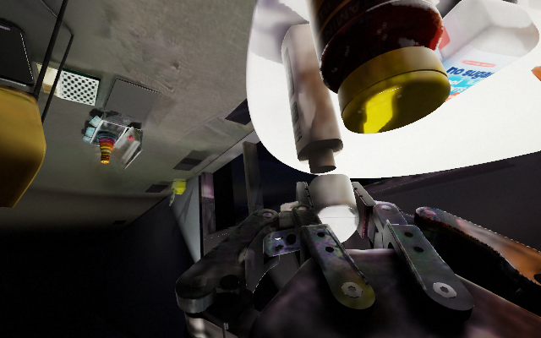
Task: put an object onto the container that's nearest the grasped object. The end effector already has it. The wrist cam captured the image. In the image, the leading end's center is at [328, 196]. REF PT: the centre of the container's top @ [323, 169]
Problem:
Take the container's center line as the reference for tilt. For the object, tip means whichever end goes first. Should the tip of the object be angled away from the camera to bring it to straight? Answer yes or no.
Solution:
no

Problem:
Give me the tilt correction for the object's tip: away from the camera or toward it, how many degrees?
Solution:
Toward the camera, 27°

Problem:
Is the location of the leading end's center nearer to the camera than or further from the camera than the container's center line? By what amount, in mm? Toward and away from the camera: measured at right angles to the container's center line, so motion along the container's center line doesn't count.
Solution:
Hard to tell from this view: probably between 3.0 mm nearer and 8.0 mm further. A closer look or another angle would help.

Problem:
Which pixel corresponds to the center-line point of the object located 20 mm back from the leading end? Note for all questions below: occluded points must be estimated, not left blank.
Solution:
[333, 222]

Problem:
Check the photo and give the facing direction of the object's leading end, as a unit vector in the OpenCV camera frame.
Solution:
[0.01, -0.71, 0.70]

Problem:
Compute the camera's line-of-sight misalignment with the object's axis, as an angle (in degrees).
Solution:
53°

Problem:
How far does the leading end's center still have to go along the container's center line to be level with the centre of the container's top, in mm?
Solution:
18.6 mm

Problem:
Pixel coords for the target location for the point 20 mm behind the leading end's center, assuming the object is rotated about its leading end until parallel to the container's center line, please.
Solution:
[334, 226]

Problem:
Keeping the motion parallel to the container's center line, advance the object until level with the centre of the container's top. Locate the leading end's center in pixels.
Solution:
[323, 170]
